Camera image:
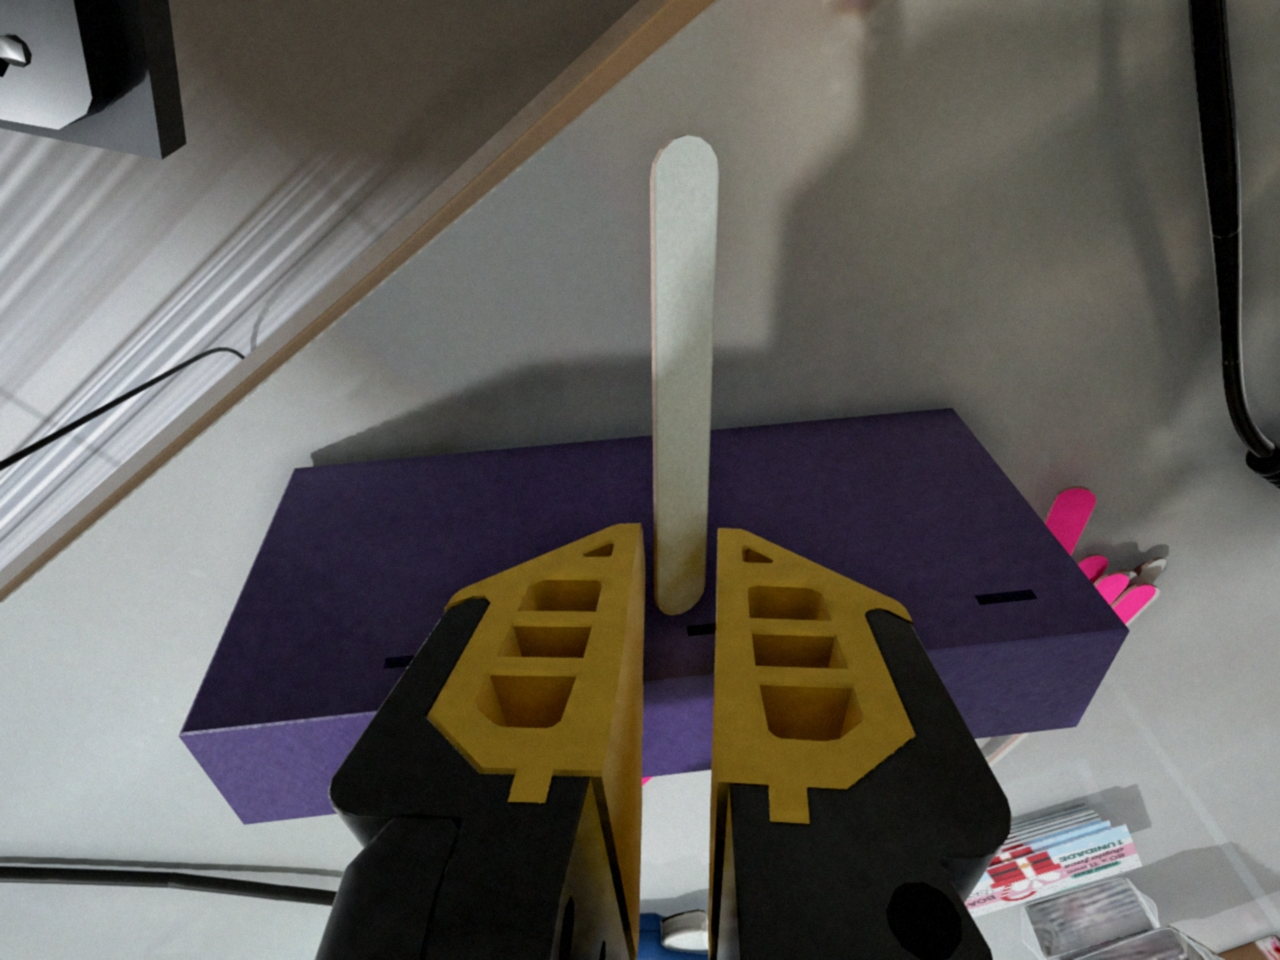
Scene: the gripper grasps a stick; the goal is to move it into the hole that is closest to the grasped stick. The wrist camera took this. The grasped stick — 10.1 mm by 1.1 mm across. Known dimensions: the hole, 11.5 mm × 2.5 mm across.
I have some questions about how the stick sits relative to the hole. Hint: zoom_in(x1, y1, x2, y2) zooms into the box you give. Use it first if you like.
zoom_in(550, 440, 800, 690)
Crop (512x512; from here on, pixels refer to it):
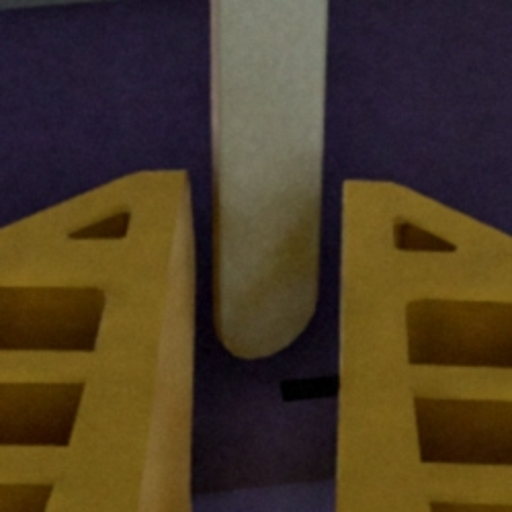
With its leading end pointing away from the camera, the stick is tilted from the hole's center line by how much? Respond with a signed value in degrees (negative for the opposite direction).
-8
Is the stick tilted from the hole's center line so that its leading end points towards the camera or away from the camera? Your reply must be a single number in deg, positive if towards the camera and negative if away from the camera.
8
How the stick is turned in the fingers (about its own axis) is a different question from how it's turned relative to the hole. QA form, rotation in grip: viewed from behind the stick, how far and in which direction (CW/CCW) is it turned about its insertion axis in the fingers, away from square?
32° CCW
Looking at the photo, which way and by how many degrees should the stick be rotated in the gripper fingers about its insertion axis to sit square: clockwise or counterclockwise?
clockwise, 32°
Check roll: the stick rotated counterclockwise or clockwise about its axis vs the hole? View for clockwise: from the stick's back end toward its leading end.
Counterclockwise
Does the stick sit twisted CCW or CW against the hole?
It sits twisted 22° CCW.
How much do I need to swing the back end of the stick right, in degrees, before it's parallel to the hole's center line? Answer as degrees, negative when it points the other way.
-1
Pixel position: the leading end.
(266, 352)
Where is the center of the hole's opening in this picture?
(343, 384)
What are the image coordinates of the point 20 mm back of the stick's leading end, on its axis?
(268, 169)
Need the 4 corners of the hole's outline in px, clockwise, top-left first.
(279, 381), (401, 368), (407, 388), (283, 401)
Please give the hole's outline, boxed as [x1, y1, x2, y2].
[279, 368, 407, 401]
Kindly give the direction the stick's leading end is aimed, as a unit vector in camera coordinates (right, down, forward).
[0.02, 0.86, 0.51]
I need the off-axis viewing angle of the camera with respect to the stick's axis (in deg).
49
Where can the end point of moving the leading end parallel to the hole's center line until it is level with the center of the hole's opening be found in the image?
(266, 380)
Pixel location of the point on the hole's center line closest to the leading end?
(344, 356)
